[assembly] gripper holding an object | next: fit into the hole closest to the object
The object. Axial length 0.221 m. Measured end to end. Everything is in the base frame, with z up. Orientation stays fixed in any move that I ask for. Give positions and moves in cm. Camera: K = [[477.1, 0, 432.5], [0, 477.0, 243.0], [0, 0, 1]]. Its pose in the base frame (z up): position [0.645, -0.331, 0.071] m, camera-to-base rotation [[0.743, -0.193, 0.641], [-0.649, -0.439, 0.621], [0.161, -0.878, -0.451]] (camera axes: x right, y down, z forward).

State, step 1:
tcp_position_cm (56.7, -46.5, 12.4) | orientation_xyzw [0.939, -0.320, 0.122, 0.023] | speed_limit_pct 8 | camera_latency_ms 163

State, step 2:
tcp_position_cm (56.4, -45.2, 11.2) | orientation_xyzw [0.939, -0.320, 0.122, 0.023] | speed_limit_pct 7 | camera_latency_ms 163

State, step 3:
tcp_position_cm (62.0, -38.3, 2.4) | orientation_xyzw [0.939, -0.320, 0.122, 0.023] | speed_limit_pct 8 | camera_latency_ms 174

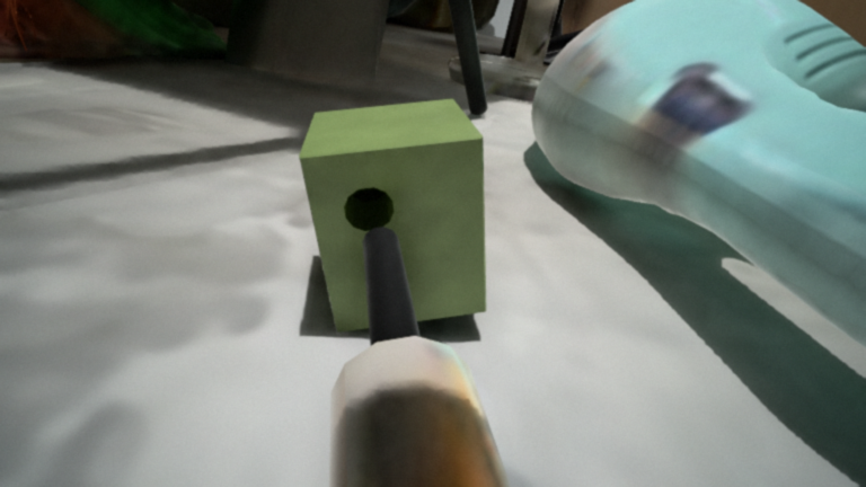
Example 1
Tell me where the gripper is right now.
(62.0, -38.3, 2.4)

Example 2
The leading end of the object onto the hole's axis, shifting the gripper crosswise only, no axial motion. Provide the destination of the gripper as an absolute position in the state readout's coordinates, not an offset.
(61.8, -38.2, 2.7)

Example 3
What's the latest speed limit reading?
8%

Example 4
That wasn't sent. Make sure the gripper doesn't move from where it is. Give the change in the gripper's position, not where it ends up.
(0.0, 0.0, 0.0)
